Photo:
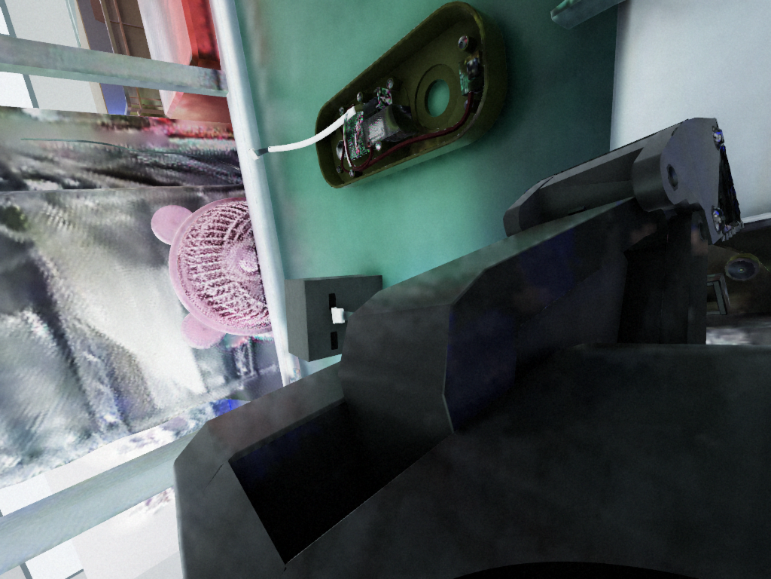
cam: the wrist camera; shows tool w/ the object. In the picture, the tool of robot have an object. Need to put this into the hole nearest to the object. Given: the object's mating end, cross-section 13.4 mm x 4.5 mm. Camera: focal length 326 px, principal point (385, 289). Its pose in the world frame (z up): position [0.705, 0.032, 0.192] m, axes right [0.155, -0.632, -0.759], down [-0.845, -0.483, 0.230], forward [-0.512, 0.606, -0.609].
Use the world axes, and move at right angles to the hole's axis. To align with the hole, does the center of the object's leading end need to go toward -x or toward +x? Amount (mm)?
+x, 8 mm
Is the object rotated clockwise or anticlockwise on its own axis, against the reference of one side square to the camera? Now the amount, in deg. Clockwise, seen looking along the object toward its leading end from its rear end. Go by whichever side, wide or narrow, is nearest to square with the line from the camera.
Anticlockwise, 2°
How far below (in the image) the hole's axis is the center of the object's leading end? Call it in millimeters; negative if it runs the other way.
11
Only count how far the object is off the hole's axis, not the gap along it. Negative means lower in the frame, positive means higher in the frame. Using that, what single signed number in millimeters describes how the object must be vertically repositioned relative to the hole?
+11 mm
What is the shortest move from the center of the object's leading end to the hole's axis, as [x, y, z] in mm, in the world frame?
[8.3, 4.2, -5.1]
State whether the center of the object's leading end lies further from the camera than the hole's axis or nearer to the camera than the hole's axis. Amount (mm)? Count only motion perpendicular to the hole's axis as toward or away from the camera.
Nearer, 1 mm
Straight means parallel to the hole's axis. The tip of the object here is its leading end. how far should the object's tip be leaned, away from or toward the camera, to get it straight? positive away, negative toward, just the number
-3°
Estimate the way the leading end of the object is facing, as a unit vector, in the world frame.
[-0.60, 0.80, 0.03]
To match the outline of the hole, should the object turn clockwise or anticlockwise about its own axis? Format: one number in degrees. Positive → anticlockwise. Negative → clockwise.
-1
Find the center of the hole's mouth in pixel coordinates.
(332, 302)
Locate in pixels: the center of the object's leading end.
(333, 315)
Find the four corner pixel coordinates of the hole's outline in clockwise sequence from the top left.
(328, 293), (335, 293), (336, 311), (329, 312)
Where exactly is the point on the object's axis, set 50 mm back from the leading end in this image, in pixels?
(368, 310)
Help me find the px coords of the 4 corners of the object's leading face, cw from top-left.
(330, 308), (334, 307), (337, 322), (332, 323)
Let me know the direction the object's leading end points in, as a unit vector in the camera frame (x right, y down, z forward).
[-0.62, 0.13, 0.78]
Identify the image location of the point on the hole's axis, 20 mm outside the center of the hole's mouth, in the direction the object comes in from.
(345, 304)
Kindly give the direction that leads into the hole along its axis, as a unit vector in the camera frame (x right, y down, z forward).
[-0.63, -0.05, 0.77]
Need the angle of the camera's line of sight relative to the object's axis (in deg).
30°
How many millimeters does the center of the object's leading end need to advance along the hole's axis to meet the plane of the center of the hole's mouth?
7 mm
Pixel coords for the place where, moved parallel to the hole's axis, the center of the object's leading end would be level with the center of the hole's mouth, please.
(329, 314)
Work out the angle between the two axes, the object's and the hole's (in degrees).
10°
